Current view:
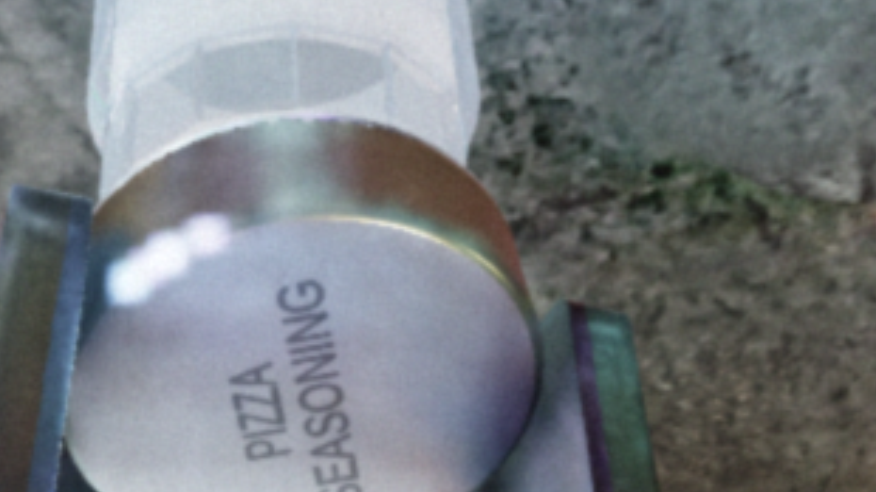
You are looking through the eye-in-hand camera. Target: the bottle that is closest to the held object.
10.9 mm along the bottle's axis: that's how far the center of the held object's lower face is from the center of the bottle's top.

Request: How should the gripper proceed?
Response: Swing the held object's tail end 5° to the left and 13° away from the viewer, pivoting on its leading end. Move the held object 2.2 mm away from the viewer. Then push it straight on.
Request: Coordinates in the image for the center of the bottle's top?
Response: [287, 222]
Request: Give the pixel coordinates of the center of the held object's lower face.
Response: [289, 297]
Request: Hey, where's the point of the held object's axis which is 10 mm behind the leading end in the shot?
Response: [300, 371]
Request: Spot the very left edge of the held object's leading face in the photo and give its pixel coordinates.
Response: [59, 316]
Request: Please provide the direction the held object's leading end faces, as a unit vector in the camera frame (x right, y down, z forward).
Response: [-0.09, -0.55, 0.83]
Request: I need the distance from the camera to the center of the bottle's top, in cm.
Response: 16.4 cm
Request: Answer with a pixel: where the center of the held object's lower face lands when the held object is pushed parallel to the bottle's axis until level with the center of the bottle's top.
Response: [287, 209]
